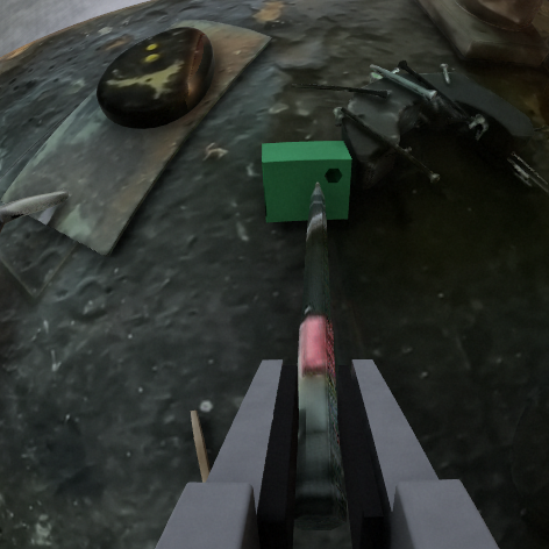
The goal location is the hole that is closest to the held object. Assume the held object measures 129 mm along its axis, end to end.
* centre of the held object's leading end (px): (317, 183)
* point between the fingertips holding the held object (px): (317, 391)

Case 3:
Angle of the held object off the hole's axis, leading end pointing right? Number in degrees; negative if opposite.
5.7
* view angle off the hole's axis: 25.4°

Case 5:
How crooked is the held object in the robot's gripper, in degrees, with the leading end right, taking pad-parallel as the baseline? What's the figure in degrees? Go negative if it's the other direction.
0.8
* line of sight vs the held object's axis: 25.7°
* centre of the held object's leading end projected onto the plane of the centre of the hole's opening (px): (313, 167)

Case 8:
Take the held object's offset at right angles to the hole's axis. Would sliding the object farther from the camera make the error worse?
No

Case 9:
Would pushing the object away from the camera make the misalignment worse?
No

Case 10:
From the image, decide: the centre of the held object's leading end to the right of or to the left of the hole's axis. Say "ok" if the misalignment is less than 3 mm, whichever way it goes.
left

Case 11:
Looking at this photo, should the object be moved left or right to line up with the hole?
It should be moved right.
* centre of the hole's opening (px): (333, 175)
